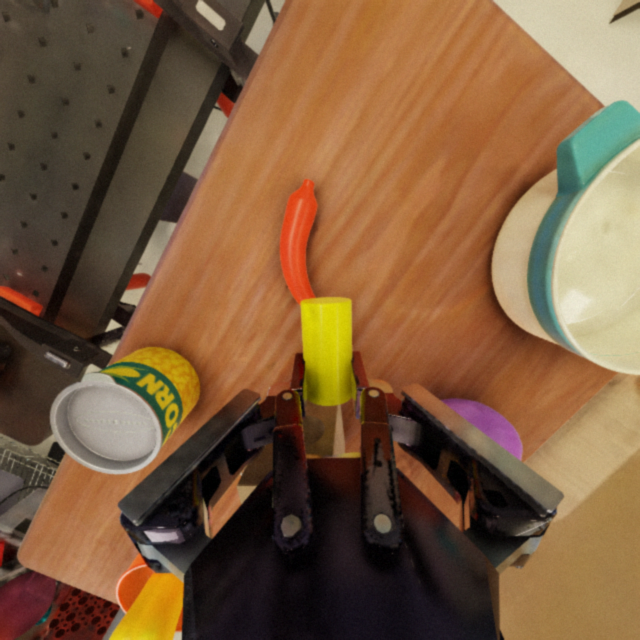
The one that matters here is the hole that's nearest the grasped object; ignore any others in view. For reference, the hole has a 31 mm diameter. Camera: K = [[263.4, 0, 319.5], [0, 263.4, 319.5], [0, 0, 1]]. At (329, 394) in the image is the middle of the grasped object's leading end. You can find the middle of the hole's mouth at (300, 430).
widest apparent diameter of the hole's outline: 49 px
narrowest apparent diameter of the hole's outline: 31 px
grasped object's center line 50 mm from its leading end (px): (326, 316)
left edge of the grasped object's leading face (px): (305, 396)
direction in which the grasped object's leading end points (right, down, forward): [0.04, 0.98, 0.20]
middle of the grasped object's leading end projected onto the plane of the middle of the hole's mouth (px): (332, 423)

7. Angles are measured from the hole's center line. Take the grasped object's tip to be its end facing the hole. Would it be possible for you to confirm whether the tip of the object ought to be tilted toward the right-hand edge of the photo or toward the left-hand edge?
It ought to be tilted toward the right-hand edge.

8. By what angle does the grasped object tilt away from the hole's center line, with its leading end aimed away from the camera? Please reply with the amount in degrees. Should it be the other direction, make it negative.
-3

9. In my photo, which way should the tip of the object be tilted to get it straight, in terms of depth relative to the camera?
Away from the camera
